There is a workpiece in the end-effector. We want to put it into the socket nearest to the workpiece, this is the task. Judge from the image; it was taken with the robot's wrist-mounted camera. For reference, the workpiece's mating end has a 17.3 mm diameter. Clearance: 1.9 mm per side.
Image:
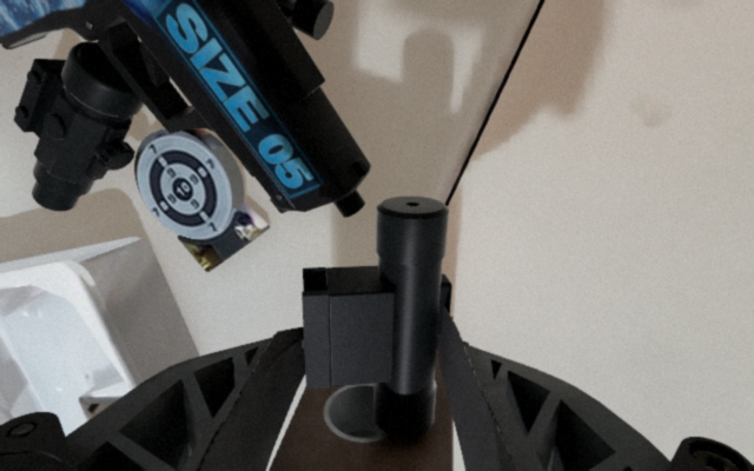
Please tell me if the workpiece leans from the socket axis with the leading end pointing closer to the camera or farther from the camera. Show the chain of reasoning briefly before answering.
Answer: If it were straight, the workpiece would be seen about 46° from end-on
It's seen about 48° from end-on
Its back end leans 48 - 46 = 2° farther from the camera, so its leading end points closer to the camera
Answer: closer
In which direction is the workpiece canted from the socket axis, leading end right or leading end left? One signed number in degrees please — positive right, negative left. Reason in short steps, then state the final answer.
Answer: Leading end at (403, 418)
50 mm back along its center line: (410, 258)
If it were straight, that would be at (411, 260)
The difference has a component of 0.9 px left
At about 4.02 px/mm, that's 0.9 / 4.02 = 0.2 mm
Its back end leans asin(0.2 / 50) = 0° that way
Answer: 0
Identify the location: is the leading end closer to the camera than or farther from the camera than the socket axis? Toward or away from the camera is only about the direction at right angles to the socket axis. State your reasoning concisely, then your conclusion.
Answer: Leading end at (403, 418), socket at (364, 409)
Gap along the axis ≈ 1.4 mm
Pushed straight in, it lands at (403, 421)
Its miss has a component of 10.4 px closer to the camera
Scale that way ≈ 2.52 px/mm
Offset = 10.4 / 2.52 = 4.1 mm
Answer: closer
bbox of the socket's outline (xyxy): [328, 385, 399, 437]
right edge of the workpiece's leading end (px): (434, 419)
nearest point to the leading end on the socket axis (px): (364, 406)
